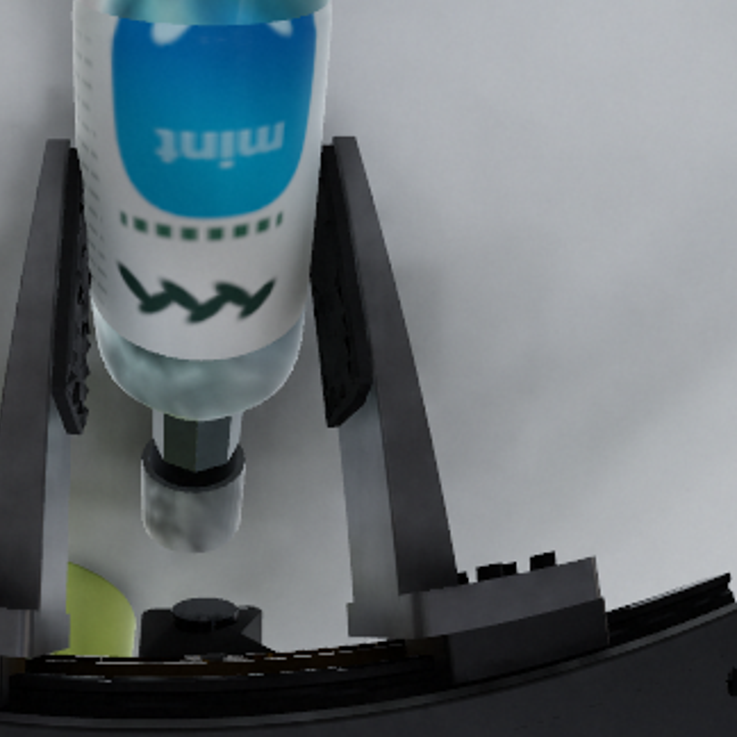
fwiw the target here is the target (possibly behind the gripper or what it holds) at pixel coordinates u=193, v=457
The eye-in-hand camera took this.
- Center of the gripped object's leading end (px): (196, 439)
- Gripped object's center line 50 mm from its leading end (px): (200, 264)
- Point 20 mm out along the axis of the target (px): (195, 391)
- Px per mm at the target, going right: 4.2
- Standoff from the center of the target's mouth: 7.4 mm
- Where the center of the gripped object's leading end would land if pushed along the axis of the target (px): (195, 462)
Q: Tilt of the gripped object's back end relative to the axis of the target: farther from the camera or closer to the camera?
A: Closer
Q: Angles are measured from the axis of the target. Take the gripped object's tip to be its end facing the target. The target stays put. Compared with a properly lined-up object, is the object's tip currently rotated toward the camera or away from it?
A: The tip is rotated 9° away from the camera.
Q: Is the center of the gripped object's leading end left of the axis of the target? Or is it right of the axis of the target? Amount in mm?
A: Right, 0.5 mm
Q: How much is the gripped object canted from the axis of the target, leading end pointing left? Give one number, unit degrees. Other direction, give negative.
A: 0
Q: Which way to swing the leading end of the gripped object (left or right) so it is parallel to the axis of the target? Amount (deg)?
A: 0°
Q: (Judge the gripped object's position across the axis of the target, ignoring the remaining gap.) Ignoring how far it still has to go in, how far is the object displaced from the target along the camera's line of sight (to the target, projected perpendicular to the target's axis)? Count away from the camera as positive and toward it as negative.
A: -1.9 mm
